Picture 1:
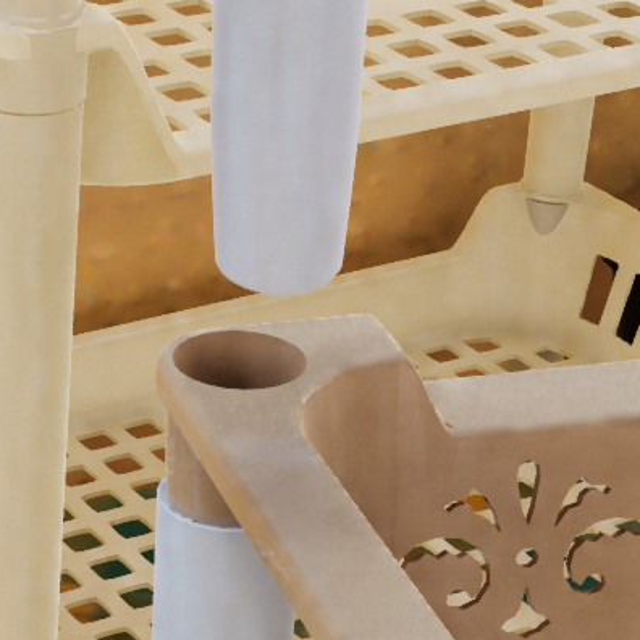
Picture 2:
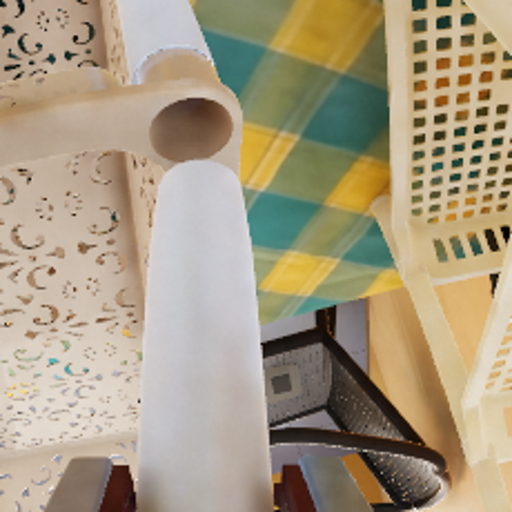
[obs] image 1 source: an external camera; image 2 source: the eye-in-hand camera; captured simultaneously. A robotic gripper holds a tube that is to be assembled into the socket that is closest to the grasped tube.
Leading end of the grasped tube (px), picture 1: [278, 260]
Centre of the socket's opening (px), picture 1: [239, 359]
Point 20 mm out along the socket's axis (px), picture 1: [249, 207]
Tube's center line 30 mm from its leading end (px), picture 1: [288, 37]
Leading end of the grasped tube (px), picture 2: [199, 190]
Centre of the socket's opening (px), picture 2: [191, 131]
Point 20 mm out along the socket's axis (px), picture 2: [209, 201]
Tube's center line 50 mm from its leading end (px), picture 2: [203, 433]
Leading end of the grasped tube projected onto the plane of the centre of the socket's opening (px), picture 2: [188, 146]
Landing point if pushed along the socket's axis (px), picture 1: [271, 358]
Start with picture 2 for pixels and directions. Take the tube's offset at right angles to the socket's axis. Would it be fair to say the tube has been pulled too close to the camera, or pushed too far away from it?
pushed
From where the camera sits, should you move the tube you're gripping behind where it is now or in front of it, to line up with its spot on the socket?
In front
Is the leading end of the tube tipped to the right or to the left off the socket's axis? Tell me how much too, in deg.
Right, 8°
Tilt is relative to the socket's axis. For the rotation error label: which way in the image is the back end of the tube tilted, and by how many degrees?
Left, 8°
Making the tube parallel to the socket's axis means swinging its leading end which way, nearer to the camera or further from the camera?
Nearer
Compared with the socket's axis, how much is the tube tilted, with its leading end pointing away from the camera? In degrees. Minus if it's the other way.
+6
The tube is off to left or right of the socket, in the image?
Left
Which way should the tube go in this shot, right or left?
It should go right.
